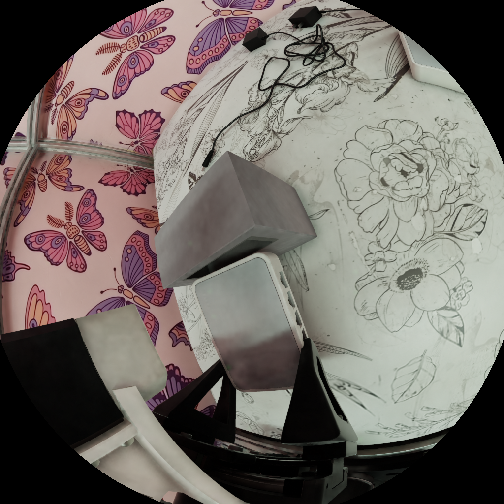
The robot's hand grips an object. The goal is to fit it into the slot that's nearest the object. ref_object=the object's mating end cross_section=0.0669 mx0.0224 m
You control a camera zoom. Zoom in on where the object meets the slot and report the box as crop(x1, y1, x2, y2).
crop(100, 180, 340, 420)
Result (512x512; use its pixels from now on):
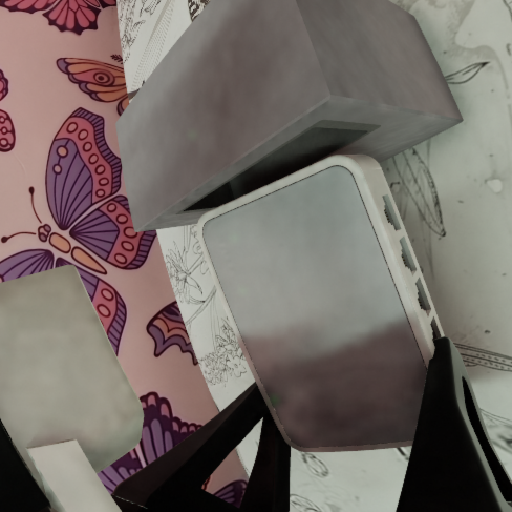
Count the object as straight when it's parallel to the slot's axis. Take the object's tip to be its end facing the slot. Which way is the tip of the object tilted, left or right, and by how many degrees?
Left, 3 degrees
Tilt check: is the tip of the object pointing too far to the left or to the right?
left
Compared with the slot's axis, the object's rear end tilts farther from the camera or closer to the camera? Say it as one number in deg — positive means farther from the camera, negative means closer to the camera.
5
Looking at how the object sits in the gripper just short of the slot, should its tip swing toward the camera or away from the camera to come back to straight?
Its tip should swing 5° away from the camera.
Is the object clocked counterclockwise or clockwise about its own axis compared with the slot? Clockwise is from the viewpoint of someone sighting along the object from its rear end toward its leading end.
Clockwise
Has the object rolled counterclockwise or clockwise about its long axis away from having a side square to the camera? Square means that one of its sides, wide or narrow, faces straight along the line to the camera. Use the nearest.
Counterclockwise
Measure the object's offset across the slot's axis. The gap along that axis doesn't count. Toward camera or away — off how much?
4.8 mm away from the camera.
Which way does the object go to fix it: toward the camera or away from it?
Toward the camera, 4.8 mm.
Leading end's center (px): (277, 185)
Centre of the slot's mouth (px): (265, 175)
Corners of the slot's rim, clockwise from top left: (182, 211), (313, 127), (371, 131), (237, 204)
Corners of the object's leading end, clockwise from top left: (196, 216), (341, 150), (365, 150), (232, 209)
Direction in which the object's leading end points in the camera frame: [-0.35, -0.92, 0.16]
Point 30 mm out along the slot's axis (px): (292, 263)
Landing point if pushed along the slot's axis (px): (274, 176)
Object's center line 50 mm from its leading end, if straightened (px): (323, 326)
